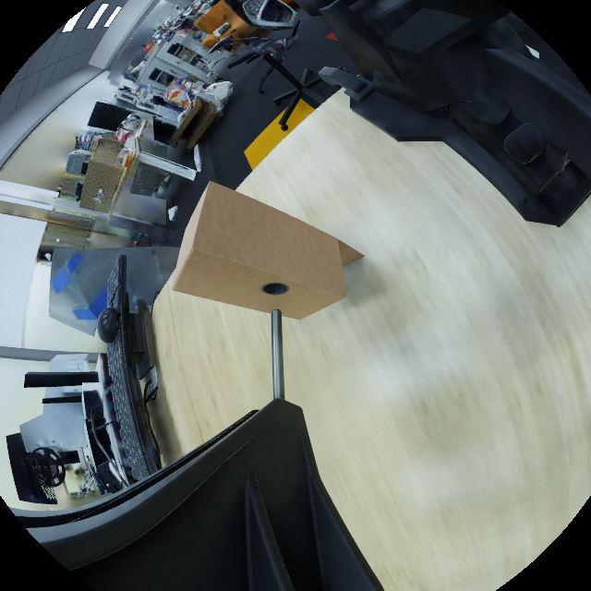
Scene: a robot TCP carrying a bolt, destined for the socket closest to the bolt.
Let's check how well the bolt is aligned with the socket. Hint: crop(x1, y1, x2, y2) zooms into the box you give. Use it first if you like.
crop(190, 250, 360, 420)
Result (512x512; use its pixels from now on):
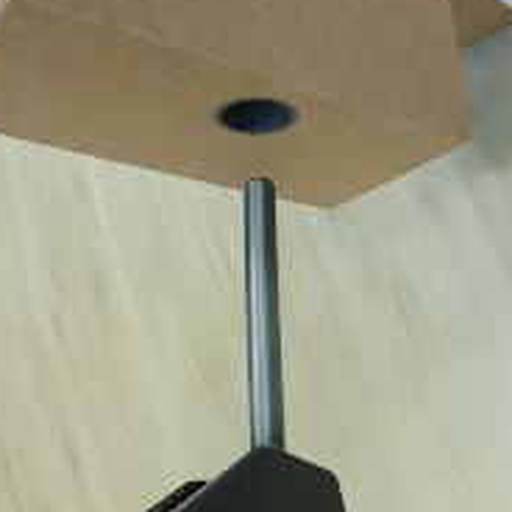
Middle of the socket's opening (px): (256, 117)
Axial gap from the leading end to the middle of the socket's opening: 11.3 mm
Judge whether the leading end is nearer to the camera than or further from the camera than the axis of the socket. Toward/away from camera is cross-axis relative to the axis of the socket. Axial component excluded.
Nearer
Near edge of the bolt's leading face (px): (259, 175)
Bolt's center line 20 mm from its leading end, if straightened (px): (261, 330)
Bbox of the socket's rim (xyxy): [221, 100, 291, 132]
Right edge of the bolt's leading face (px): (275, 181)
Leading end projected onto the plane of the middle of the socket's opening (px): (258, 106)
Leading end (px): (259, 181)
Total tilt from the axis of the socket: 1 degree
